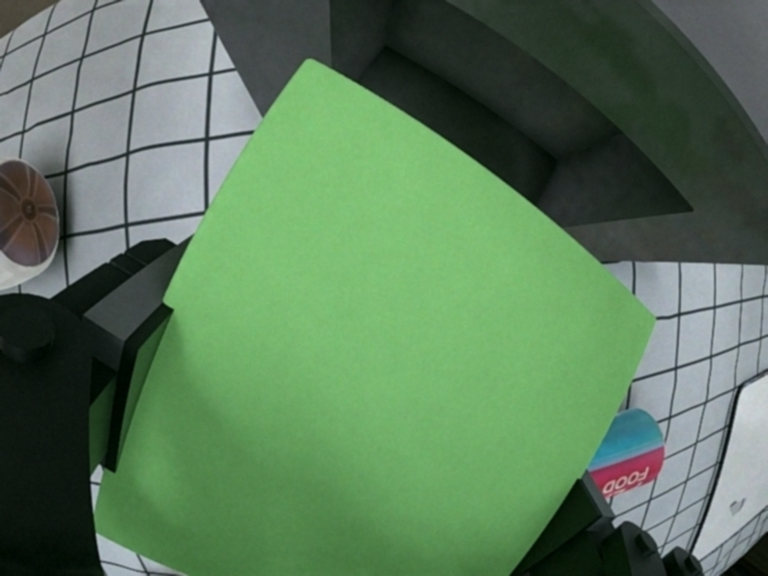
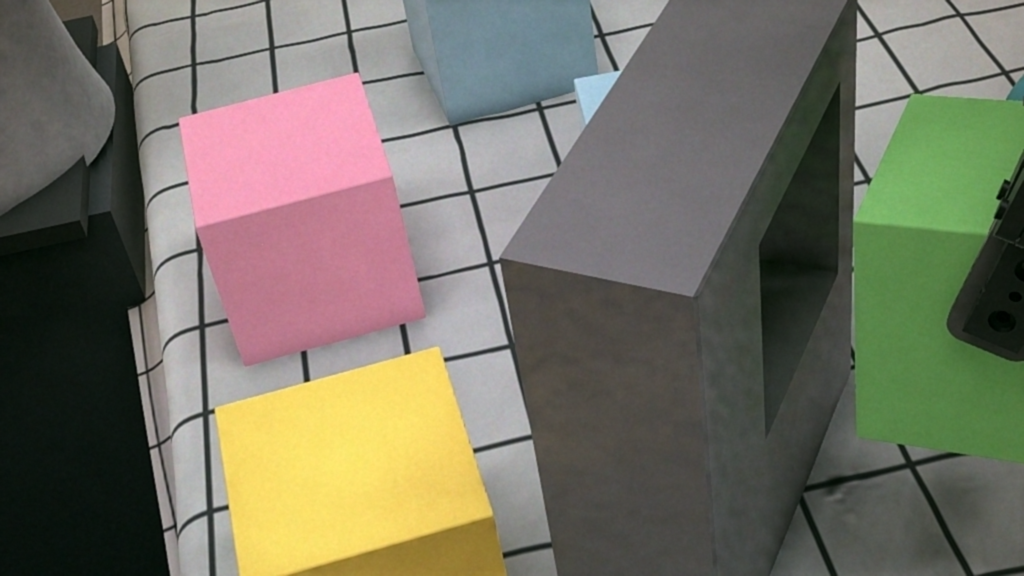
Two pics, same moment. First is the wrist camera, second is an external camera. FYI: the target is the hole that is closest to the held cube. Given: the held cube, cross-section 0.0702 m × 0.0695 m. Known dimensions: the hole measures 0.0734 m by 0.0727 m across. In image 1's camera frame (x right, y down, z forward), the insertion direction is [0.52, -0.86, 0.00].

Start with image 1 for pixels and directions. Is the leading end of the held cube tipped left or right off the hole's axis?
Left
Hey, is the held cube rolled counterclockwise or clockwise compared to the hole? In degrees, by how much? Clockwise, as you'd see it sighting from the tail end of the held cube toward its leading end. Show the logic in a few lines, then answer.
Across its leading end, its midline runs from [295, 138] to [547, 298]
Matched to the hole, that would run from [296, 146] to [558, 299]
So it's rolled about 8° clockwise
=> Clockwise, 8 deg
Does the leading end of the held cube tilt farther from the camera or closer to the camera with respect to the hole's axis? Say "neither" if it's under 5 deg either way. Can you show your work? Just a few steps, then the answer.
If it were straight, the held cube would be seen about 78° from end-on
It's seen about 75° from end-on
Its tail end leans 78 - 75 = 3° closer to the camera, so its leading end points farther from the camera
=> neither
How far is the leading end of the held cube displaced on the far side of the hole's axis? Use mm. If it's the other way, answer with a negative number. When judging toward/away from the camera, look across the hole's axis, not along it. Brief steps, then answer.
Image 1: leading end at [438, 224], hole at [466, 136]
Image 2: leading end at [883, 262], hole at [802, 260]
Let g be the gap along the axis, d the offset away from image 1's camera, and s the offset to the right in image 1
s ≈ 4.6 mm
In image 1 it looks 19.3 mm out along the axis: 0.9 g + 0.44 d - 0.01 s = 19.3
In image 2 it looks -3.6 mm across the axis (down is positive): 0.63 d - 0.77 s = -3.6
Solving: g = 21.5 mm, d = -0.1 mm
=> -0.1
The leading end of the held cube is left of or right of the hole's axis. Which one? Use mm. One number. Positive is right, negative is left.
4.6
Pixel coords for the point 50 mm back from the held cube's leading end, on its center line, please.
[329, 427]
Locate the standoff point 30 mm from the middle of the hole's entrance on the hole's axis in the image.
[400, 246]
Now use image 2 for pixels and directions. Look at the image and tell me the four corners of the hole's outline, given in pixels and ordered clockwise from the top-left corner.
[840, 80], [838, 273], [765, 440], [758, 245]
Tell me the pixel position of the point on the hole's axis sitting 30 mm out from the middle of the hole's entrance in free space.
[910, 280]
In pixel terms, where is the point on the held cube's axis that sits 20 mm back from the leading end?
[957, 270]
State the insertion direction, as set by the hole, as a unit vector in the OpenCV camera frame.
[-0.90, -0.19, 0.39]
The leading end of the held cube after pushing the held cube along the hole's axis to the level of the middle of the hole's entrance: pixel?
[807, 248]
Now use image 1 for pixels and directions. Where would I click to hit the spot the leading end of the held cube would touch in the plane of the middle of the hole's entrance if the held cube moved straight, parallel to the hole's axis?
[484, 147]
